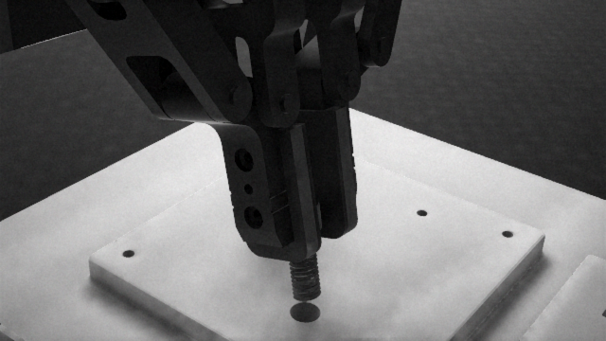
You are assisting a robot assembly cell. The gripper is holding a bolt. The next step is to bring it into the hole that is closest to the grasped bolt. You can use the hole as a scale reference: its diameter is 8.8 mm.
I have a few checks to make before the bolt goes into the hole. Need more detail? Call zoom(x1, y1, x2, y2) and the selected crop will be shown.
zoom(250, 240, 350, 340)
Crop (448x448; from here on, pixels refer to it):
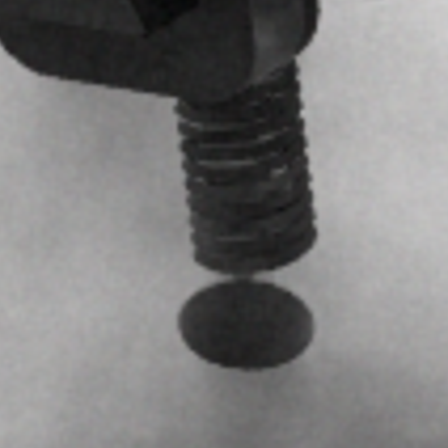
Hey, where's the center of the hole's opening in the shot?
(246, 323)
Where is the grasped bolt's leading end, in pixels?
(255, 248)
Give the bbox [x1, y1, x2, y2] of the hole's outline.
[180, 280, 313, 367]
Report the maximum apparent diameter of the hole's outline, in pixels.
133
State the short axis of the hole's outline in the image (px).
87
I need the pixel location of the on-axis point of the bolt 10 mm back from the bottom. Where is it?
(239, 107)
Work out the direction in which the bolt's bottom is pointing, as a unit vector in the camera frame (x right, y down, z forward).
[0.11, 0.96, 0.27]
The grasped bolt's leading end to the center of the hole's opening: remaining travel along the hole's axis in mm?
6.5 mm
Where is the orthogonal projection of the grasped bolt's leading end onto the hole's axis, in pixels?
(251, 246)
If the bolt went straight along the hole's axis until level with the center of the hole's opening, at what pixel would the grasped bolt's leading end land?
(251, 325)
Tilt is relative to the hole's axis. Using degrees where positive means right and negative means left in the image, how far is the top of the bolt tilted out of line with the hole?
-9°
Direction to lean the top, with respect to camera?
Toward the camera.
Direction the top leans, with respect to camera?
Away from the camera.
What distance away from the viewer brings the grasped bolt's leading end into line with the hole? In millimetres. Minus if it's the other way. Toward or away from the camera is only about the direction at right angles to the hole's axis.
0.2
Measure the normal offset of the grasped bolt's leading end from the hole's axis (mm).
0.4
